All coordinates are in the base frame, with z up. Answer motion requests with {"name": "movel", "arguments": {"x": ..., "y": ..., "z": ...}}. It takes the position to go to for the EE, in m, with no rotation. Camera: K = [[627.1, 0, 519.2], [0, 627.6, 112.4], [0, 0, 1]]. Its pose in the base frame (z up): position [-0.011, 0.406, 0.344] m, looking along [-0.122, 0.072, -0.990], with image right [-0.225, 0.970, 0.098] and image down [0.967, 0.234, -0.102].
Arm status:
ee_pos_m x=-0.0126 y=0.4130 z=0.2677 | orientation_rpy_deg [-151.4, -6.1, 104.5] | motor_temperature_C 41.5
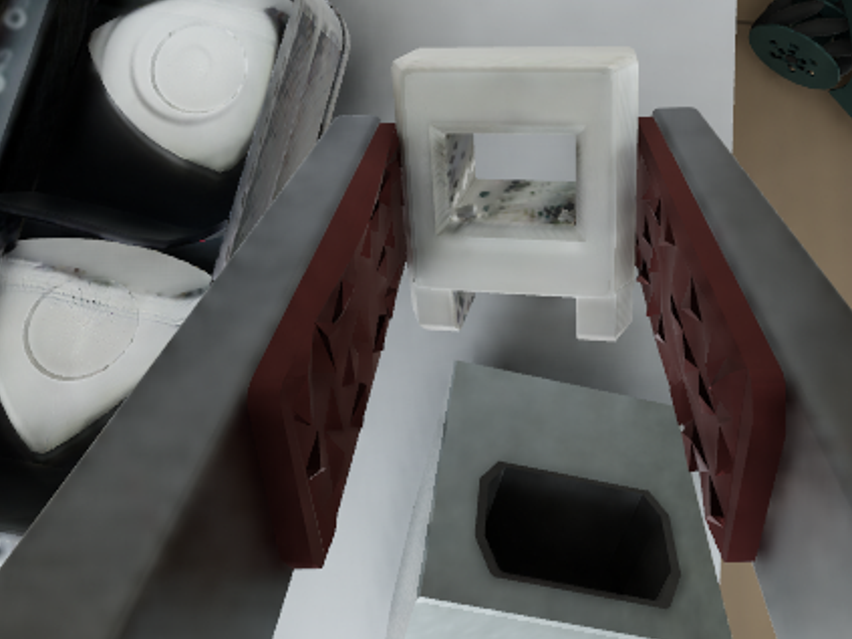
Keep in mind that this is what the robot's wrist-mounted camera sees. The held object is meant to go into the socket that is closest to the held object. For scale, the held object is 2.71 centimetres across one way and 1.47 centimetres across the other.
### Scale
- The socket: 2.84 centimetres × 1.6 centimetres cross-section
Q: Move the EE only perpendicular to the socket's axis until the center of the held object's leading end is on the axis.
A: {"name": "movel", "arguments": {"x": -0.0129, "y": 0.4310, "z": 0.2671}}
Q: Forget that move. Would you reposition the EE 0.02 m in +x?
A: {"name": "movel", "arguments": {"x": 0.0074, "y": 0.4130, "z": 0.2677}}
